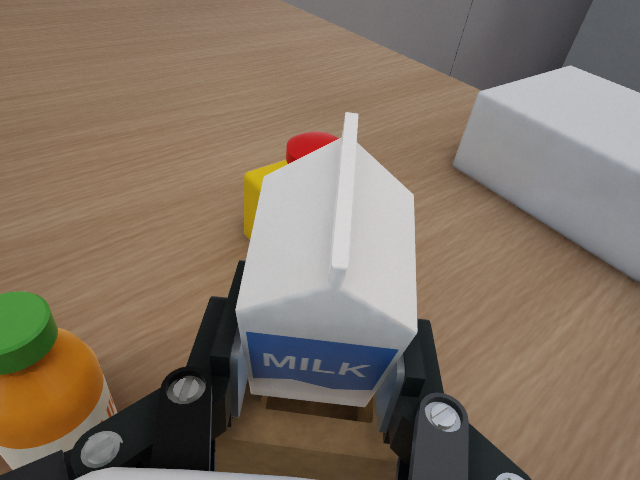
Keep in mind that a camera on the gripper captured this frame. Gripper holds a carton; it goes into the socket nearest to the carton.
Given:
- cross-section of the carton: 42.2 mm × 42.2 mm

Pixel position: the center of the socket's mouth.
[320, 366]
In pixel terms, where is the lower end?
[313, 345]
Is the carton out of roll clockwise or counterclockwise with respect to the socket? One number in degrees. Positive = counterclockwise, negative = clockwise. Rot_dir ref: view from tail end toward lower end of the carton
1
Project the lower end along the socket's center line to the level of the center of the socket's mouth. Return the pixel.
[309, 370]
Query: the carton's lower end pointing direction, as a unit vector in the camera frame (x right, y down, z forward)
[-0.08, 0.54, 0.84]
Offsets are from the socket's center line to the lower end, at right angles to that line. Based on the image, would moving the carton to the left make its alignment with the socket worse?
Yes
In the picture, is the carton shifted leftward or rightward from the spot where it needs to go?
It's shifted leftward.
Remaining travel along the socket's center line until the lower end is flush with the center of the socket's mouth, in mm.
16.9 mm
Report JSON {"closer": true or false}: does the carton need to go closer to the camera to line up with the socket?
{"closer": false}
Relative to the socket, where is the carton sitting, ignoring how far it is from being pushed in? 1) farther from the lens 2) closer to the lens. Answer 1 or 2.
2
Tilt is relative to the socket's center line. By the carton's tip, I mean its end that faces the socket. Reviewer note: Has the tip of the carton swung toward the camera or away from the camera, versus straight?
The tip has swung 16° away from the camera.
